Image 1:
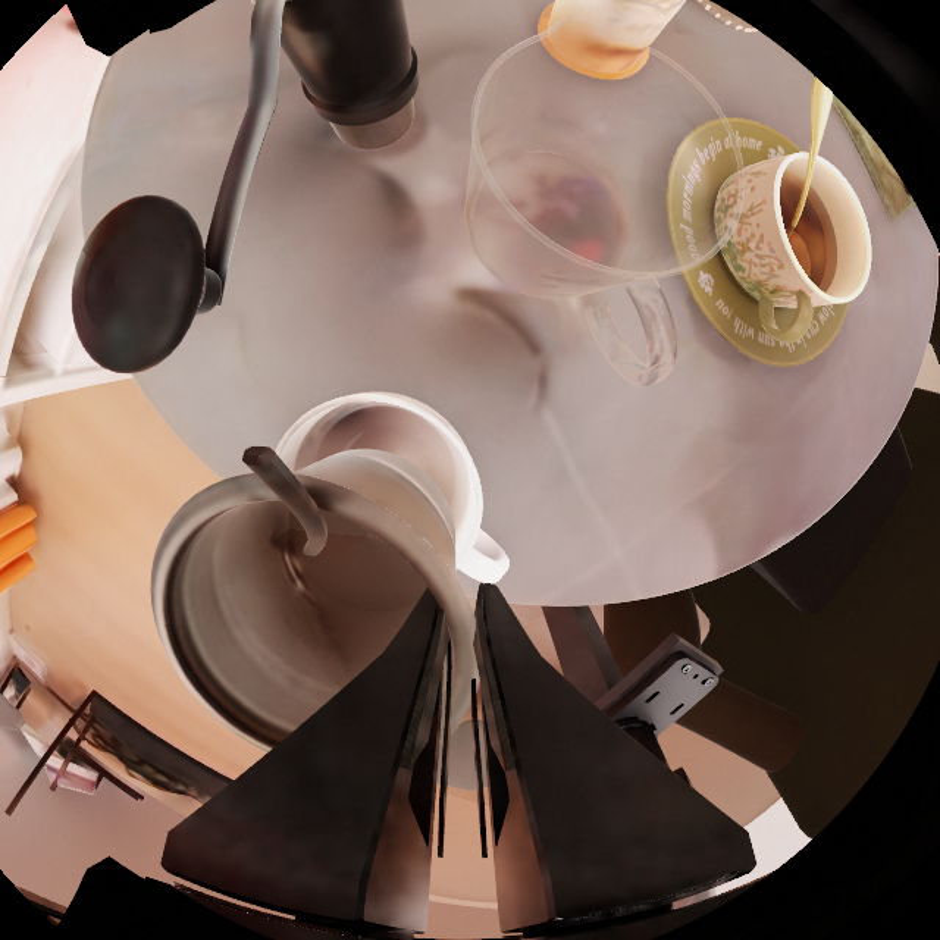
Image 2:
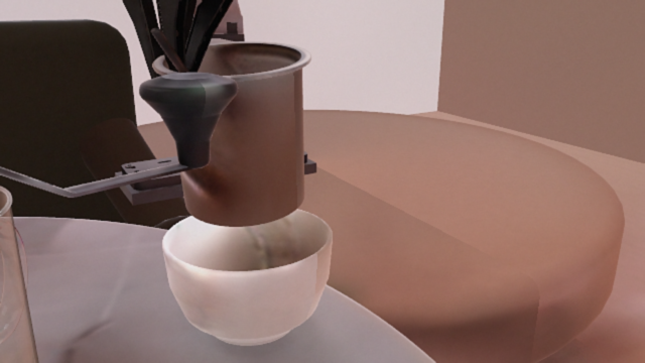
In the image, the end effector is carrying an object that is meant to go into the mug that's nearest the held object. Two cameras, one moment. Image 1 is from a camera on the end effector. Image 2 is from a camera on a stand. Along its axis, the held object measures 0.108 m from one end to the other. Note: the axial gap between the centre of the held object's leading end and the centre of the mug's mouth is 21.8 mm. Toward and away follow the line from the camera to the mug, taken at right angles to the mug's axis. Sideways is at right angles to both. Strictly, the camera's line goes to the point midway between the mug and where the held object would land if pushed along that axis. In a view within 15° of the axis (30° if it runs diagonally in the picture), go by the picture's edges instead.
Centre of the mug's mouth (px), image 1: (370, 507)
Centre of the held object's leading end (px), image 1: (368, 535)
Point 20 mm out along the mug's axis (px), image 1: (361, 526)
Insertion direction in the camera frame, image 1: [-0.05, -0.30, 0.95]
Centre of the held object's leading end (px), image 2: (245, 197)
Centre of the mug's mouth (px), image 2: (248, 233)
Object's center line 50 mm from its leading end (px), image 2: (238, 118)
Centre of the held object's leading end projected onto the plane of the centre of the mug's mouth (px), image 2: (247, 231)
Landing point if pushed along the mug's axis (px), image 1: (376, 514)
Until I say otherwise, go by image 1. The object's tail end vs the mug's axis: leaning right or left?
Left
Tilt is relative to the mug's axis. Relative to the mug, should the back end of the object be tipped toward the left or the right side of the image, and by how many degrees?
Toward the right side, 4 degrees
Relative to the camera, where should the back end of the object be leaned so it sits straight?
Away from the camera
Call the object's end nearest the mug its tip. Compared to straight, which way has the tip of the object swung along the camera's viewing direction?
Away from the camera
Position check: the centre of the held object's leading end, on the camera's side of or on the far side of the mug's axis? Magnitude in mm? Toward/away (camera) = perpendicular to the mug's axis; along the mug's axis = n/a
Far side, 1.7 mm
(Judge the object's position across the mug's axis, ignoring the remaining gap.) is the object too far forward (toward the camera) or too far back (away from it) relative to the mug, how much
too far back, 1.7 mm
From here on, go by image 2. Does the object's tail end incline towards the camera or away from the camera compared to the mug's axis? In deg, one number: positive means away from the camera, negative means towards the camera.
-7
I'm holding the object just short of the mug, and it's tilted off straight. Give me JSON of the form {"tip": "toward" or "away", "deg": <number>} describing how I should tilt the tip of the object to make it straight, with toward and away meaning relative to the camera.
{"tip": "toward", "deg": 7}
